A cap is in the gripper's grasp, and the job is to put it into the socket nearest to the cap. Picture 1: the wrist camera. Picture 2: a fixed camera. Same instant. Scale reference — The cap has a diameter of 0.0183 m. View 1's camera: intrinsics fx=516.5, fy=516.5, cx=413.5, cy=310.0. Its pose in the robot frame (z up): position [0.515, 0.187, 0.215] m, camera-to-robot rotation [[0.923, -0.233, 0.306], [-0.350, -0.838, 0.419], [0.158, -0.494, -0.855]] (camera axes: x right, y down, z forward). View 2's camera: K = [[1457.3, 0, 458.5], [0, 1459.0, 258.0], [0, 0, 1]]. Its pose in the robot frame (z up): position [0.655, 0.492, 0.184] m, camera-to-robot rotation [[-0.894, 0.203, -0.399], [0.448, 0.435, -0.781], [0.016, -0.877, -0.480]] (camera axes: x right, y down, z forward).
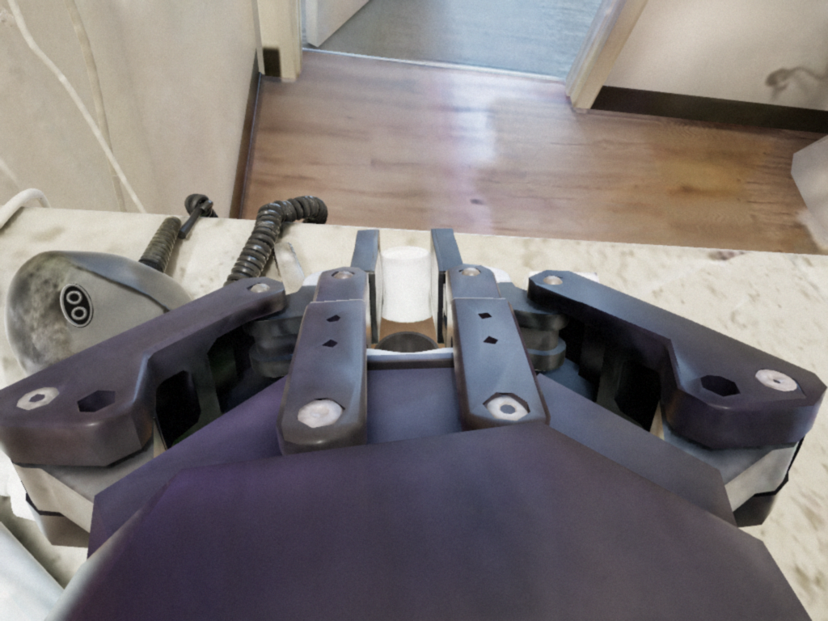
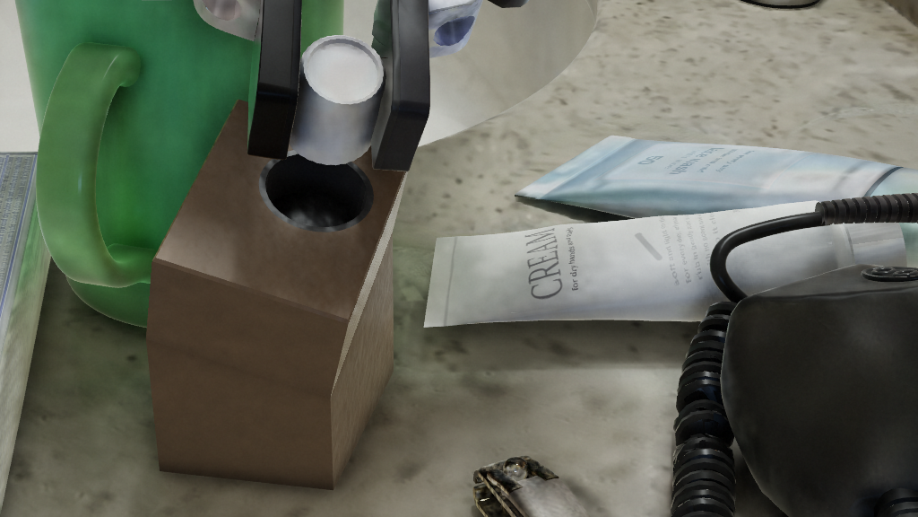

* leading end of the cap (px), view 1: (407, 311)
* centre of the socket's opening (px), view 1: (406, 353)
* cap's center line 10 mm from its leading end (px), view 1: (406, 282)
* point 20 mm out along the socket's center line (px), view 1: (405, 307)
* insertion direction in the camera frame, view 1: [0.01, 0.77, 0.63]
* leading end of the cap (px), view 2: (327, 124)
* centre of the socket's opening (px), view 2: (316, 189)
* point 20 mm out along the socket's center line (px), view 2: (330, 116)
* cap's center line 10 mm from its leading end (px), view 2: (335, 96)
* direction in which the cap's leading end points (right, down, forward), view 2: [-0.22, 0.41, 0.88]
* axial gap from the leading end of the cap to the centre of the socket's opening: 18 mm
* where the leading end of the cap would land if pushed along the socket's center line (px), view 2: (314, 189)
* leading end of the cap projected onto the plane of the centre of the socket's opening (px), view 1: (407, 353)
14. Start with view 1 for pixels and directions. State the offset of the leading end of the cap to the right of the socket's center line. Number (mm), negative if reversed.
0
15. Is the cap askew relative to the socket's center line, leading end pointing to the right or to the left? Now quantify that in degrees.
0.3° right
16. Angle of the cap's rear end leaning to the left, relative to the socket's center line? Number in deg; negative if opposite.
0.3
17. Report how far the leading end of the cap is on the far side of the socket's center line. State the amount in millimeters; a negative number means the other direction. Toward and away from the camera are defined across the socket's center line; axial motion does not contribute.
0
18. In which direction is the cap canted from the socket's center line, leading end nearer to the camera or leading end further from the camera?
nearer
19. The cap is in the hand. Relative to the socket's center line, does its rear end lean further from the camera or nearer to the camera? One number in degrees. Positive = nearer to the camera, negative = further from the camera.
-15.8
